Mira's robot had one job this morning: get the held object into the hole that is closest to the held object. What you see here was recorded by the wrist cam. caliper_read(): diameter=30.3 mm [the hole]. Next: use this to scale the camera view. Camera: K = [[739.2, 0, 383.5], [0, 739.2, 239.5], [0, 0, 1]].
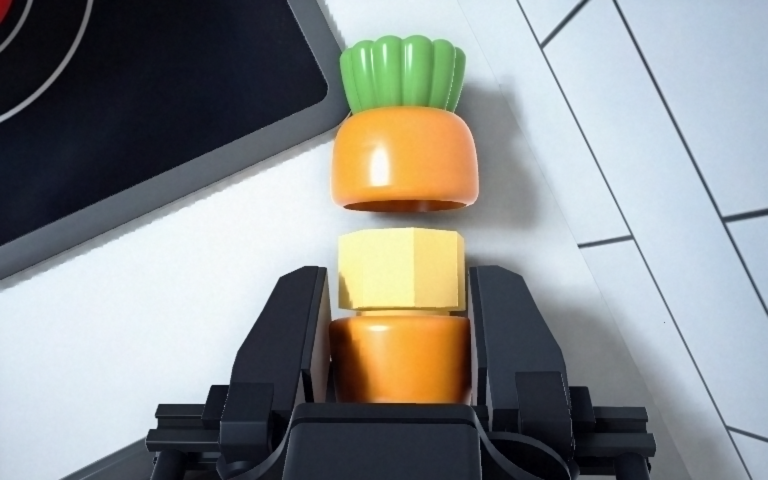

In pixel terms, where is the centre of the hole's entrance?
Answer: (404, 206)
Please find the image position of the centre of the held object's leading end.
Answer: (402, 237)
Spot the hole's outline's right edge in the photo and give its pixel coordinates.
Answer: (466, 205)
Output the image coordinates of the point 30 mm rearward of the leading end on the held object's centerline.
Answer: (402, 359)
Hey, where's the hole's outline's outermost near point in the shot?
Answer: (404, 199)
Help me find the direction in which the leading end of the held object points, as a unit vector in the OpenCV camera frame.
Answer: [0.00, -0.99, 0.14]
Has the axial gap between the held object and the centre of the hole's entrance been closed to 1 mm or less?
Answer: No
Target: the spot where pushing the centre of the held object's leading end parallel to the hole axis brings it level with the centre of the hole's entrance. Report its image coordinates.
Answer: (401, 206)
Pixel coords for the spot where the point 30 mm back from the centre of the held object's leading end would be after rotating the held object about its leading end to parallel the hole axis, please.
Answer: (403, 359)
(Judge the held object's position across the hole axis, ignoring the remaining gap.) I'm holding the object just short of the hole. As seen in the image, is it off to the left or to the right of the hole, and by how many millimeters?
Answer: To the left, 0.7 mm
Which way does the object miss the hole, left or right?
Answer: left
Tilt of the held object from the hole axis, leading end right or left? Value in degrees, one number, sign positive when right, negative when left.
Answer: 0
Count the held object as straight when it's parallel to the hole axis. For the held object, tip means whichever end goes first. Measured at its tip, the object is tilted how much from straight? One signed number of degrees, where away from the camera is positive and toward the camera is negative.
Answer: +5°
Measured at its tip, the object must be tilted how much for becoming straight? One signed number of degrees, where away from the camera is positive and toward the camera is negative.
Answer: -5°
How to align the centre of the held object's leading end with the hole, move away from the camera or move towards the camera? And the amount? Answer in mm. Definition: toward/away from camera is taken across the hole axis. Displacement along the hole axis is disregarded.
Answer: Can't tell exactly from this view: somewhere between 7.0 mm towards and 4.0 mm away. I'd look again from closer, or from another side.
